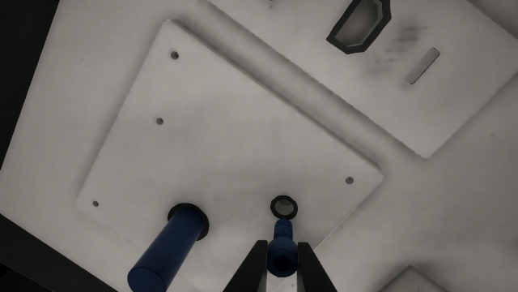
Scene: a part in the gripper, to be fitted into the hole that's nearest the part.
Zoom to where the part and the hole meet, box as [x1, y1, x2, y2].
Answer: [250, 190, 350, 290]
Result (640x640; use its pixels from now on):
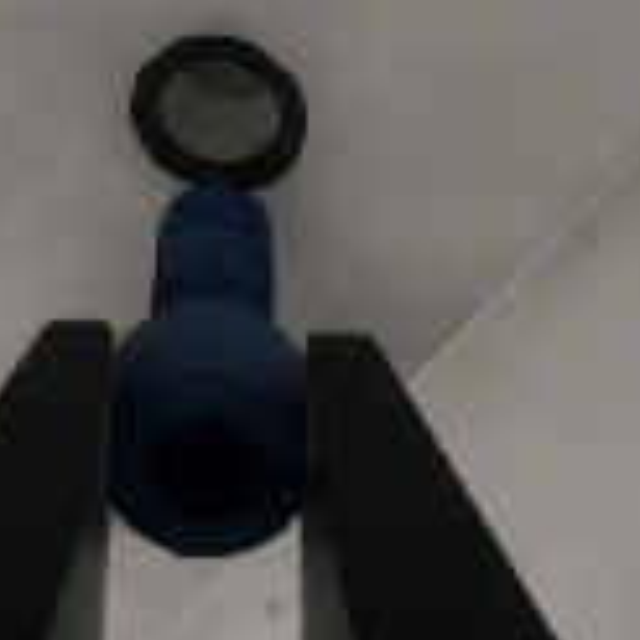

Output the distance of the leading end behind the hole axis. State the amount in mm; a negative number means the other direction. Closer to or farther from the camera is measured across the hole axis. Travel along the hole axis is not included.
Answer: 8

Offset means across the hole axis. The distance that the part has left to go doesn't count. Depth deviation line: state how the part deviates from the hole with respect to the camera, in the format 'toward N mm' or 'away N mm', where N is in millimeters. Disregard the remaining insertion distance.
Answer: away 8 mm

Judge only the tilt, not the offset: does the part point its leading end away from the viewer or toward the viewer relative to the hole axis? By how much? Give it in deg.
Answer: 5.7° away

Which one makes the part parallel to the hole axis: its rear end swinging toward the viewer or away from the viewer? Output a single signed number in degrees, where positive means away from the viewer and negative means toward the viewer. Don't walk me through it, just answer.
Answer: 5.7

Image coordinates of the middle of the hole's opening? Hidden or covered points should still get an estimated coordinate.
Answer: (218, 115)

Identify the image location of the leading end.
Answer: (215, 229)

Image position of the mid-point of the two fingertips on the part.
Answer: (189, 386)

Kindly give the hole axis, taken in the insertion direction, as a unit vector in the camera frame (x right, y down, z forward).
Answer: [0.18, -0.34, 0.93]

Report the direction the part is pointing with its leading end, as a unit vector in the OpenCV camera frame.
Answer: [0.10, -0.25, 0.96]

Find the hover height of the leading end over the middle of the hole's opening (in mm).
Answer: 3

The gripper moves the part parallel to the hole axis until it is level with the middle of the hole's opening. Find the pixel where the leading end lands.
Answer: (219, 209)

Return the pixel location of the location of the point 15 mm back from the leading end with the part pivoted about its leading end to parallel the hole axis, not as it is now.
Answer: (190, 359)

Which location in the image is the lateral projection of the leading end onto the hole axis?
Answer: (214, 134)

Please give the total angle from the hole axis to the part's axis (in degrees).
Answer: 6.8
